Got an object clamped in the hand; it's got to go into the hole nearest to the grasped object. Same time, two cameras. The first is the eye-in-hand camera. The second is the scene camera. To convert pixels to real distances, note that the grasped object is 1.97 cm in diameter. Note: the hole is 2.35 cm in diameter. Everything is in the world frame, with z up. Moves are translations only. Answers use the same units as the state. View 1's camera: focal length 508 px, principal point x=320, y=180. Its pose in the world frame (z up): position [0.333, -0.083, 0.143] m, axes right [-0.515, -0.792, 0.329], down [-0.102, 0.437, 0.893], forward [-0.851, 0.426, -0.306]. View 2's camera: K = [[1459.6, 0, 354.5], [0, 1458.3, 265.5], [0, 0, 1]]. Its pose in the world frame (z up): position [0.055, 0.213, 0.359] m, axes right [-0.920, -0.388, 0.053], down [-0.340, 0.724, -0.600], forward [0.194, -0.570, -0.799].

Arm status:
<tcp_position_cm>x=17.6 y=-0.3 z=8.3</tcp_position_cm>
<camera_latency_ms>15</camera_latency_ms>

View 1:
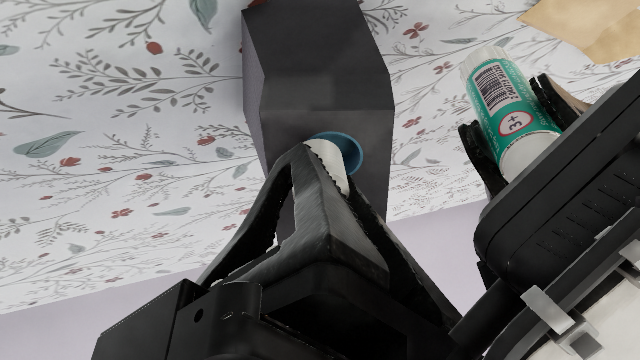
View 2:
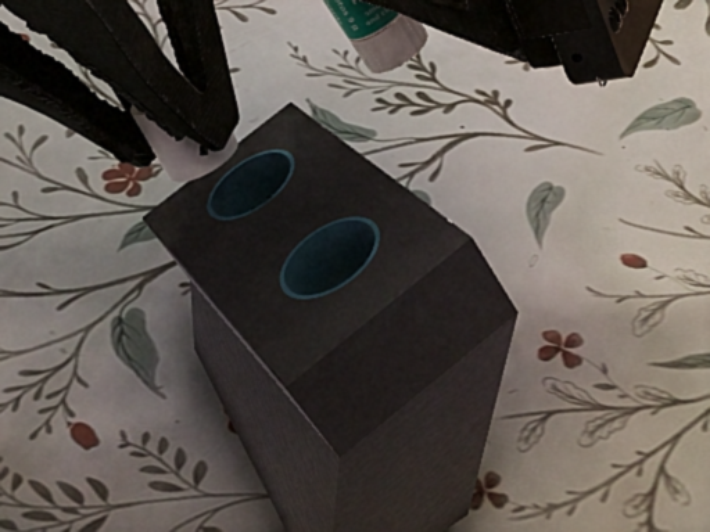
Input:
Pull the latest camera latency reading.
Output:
15 ms

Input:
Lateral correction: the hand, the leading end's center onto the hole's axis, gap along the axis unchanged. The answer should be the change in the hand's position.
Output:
x=-0.7 y=0.0 z=0.5

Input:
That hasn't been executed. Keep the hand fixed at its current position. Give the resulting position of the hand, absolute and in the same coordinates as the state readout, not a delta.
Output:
x=17.6 y=-0.3 z=8.3
